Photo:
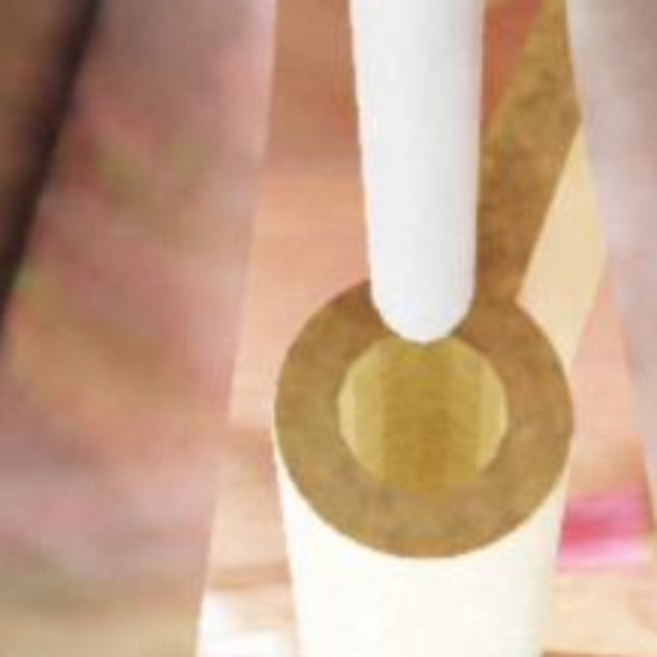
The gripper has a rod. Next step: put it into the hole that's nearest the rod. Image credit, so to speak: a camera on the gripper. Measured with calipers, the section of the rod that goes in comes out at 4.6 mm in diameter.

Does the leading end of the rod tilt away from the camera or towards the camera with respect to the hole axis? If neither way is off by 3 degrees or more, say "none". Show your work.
Leading end at [422, 313]
30 mm back along its center line: [417, 59]
If it were straight, that would be at [425, 0]
The difference has a component of 57.2 px towards the camera
At about 24.88 px/mm, that's 57.2 / 24.88 = 2.3 mm
Its back end leans asin(2.3 / 30) = 4° that way, so its leading end points away from the camera
=> Away
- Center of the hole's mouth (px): [422, 410]
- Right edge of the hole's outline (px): [507, 412]
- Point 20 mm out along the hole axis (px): [423, 251]
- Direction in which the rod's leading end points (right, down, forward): [0.05, 0.49, 0.87]
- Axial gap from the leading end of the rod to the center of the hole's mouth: 12.6 mm
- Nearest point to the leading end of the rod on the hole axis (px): [423, 315]
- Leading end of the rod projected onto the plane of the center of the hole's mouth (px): [422, 408]
